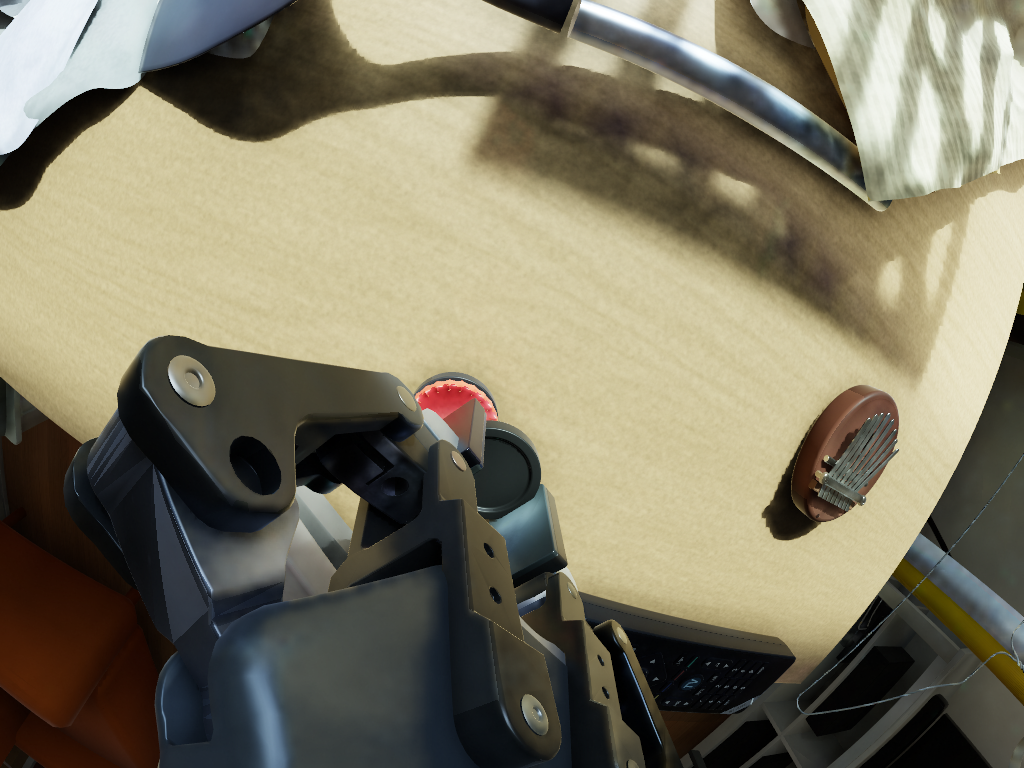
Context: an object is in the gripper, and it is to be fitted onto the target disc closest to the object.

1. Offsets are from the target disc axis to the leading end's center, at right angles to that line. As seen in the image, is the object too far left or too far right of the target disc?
Too far right

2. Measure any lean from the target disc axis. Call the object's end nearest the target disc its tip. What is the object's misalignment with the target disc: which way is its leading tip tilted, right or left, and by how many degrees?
Right, 3.6 degrees

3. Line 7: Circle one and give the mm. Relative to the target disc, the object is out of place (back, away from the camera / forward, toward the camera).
Back, away from the camera, 8.1 mm
